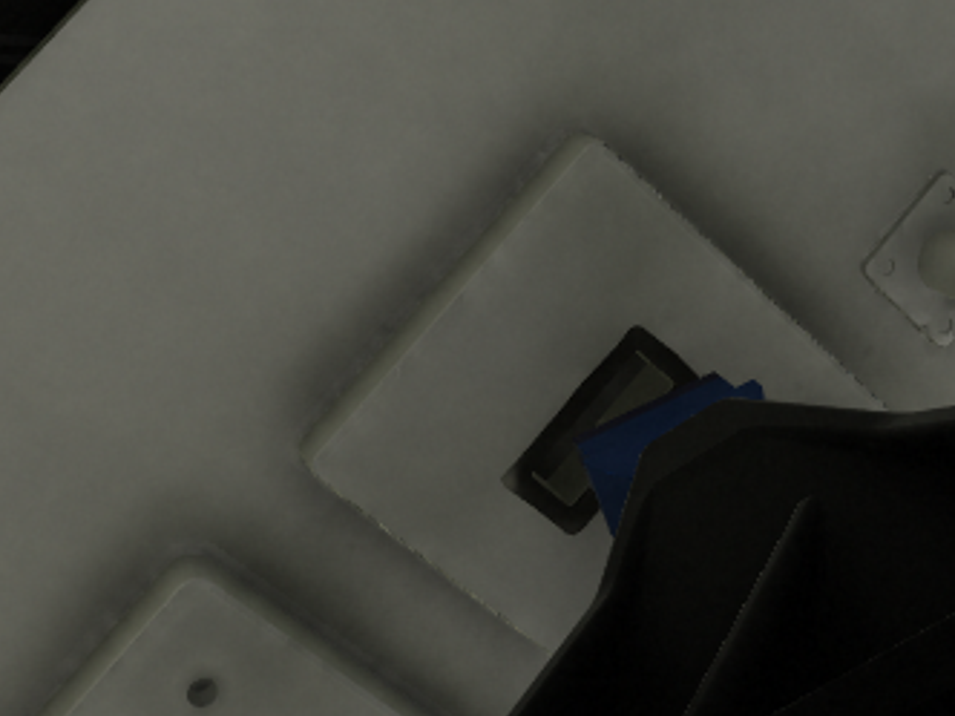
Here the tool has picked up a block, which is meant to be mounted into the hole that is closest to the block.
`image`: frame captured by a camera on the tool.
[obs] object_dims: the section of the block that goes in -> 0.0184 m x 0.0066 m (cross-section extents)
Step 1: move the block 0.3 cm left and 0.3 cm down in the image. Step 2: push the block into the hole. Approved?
No. Roll the block 27 deg counterclockwise, as seen from its back end. Then make that move, and push it straight in.
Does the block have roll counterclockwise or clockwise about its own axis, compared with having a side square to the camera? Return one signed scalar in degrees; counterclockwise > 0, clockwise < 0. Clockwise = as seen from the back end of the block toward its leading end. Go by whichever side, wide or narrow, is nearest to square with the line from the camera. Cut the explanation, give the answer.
-25
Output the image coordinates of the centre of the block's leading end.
(652, 428)
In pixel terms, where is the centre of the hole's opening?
(605, 429)
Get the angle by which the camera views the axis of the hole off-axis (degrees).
26 deg
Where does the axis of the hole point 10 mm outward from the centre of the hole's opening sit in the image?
(633, 455)
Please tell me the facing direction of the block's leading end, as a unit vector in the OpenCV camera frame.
[-0.40, -0.19, 0.89]
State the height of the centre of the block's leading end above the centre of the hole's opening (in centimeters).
0.9 cm
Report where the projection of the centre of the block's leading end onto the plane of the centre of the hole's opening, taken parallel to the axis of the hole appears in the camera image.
(625, 405)
